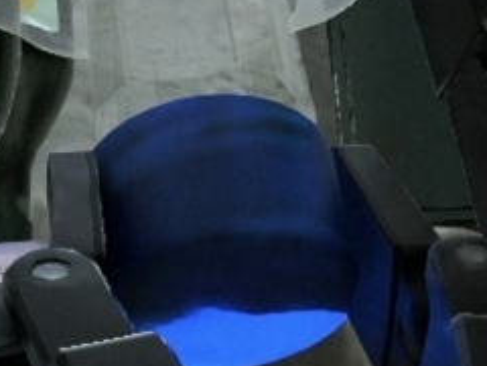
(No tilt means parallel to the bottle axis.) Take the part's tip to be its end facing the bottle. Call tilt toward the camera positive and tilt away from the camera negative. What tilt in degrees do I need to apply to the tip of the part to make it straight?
+12°
